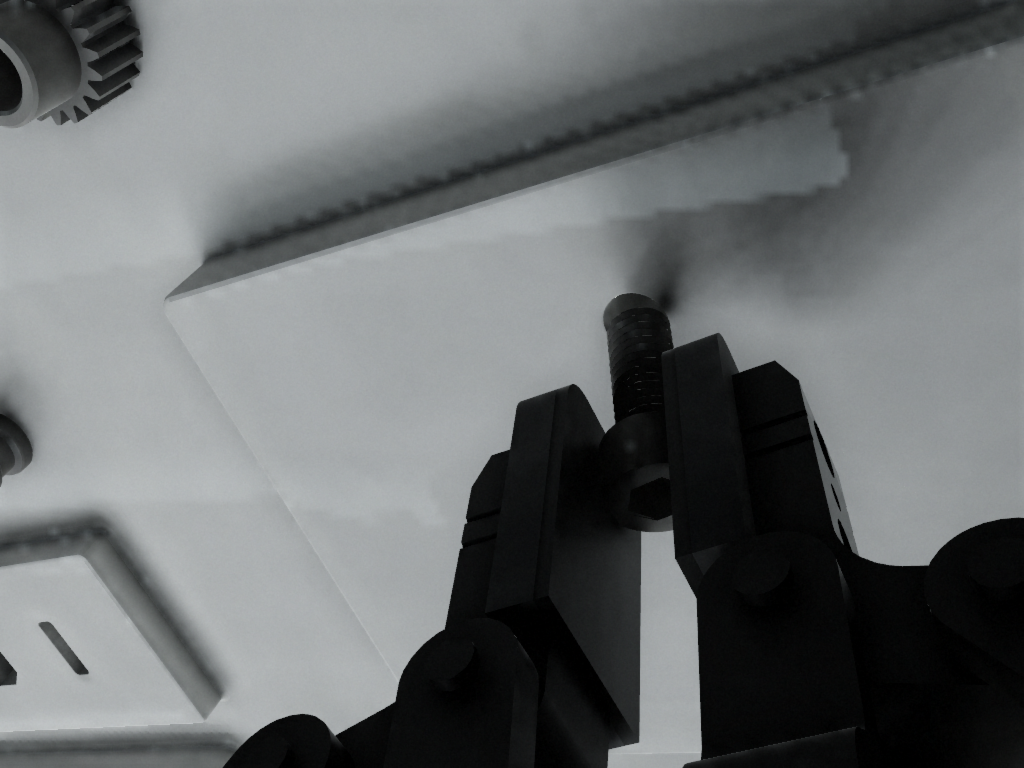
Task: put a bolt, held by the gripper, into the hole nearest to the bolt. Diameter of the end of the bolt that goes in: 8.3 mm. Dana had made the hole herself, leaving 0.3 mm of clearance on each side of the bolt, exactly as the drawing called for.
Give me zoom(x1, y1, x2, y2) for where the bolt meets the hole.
zoom(420, 130, 780, 490)
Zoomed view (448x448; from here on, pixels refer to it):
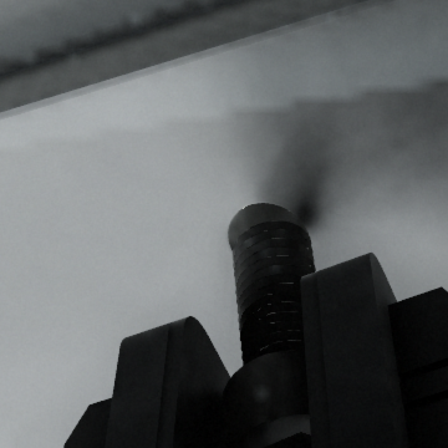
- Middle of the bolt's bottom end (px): (271, 247)
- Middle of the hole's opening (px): (268, 240)
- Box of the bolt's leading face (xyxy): [231, 218, 311, 275]
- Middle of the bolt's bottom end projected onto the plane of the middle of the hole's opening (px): (282, 226)
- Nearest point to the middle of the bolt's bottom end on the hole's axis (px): (257, 262)
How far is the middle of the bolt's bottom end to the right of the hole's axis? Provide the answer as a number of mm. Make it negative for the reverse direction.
+0.6
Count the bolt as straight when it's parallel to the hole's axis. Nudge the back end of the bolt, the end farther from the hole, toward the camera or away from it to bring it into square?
Toward the camera
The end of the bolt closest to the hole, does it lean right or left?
It leans left.
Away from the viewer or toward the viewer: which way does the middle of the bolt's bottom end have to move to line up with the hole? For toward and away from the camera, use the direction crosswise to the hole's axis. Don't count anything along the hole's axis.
Away
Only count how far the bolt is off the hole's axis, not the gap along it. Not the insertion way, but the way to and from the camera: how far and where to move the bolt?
2.5 mm farther from the camera
